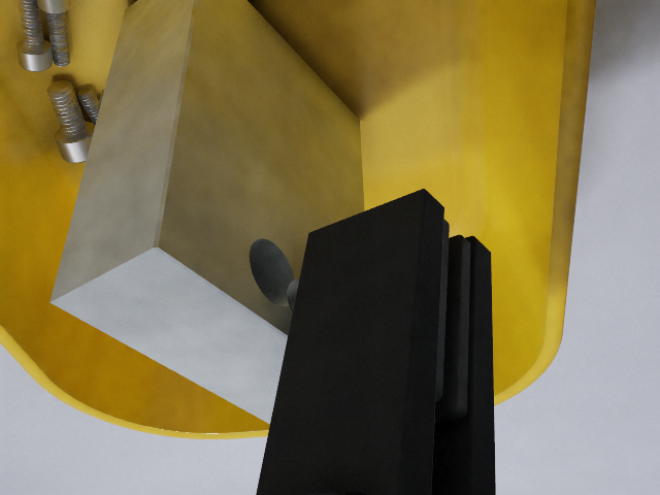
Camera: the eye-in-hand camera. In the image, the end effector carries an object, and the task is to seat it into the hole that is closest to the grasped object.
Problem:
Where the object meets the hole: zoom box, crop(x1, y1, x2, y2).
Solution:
crop(160, 200, 380, 420)
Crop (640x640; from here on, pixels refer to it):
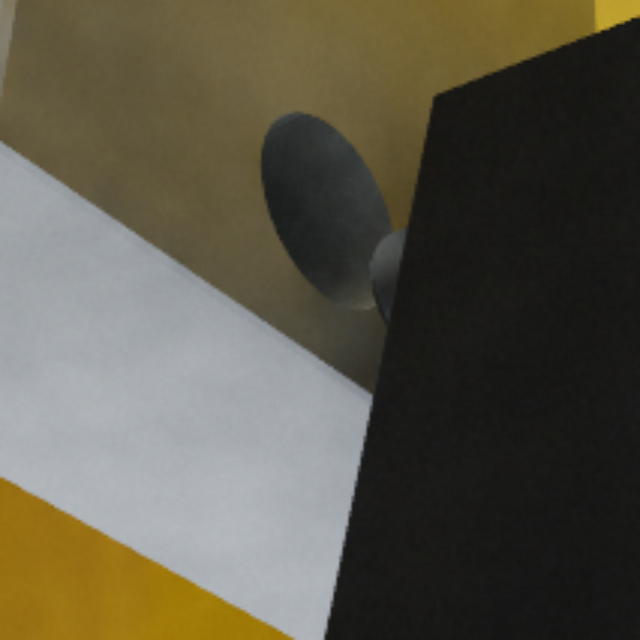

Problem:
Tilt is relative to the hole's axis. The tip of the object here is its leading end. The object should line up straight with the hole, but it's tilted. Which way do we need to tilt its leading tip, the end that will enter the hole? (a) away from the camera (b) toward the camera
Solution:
b

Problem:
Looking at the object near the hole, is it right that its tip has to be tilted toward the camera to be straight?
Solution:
Yes

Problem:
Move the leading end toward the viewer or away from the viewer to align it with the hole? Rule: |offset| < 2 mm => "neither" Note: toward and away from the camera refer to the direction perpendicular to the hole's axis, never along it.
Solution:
neither

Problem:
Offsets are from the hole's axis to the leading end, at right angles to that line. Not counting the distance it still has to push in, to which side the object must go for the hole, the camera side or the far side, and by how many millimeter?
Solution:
To the camera side, 1.3 mm.
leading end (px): [409, 297]
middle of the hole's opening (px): [330, 210]
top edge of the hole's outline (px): [287, 113]
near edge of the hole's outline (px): [276, 231]
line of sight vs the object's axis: 55°
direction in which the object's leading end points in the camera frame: [-0.77, 0.37, 0.51]
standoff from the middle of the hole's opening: 2.4 mm
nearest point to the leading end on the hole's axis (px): [355, 198]
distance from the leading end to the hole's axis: 8.3 mm
